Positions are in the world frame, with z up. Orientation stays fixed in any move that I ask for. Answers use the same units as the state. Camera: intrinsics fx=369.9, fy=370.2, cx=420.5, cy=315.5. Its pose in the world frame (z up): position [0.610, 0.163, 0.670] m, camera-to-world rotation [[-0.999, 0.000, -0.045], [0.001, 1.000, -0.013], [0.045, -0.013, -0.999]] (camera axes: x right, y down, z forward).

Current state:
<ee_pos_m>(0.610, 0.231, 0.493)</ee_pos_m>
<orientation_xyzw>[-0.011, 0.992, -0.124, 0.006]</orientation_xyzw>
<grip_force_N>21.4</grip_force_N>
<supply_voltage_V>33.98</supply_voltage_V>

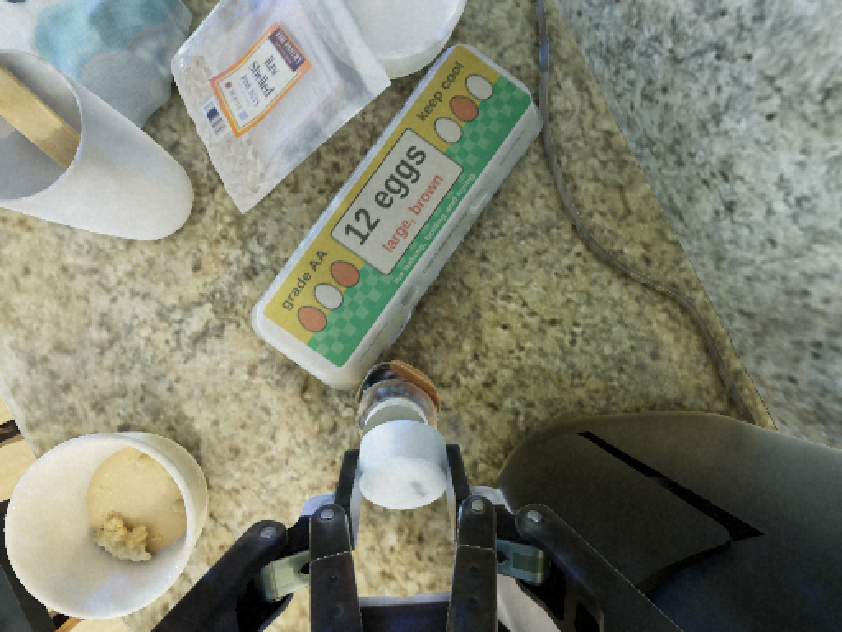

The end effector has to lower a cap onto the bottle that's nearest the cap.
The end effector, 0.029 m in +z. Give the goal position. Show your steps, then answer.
Now at (0.610, 0.231, 0.493)
Move by (0.000, 0.000, 0.029)
x: 0.610 + 0.000 = 0.610
y: 0.231 + 0.000 = 0.231
z: 0.493 + 0.029 = 0.522
Answer: (0.610, 0.231, 0.522)
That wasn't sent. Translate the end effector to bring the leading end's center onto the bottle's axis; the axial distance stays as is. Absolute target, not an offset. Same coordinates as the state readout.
(0.614, 0.231, 0.493)
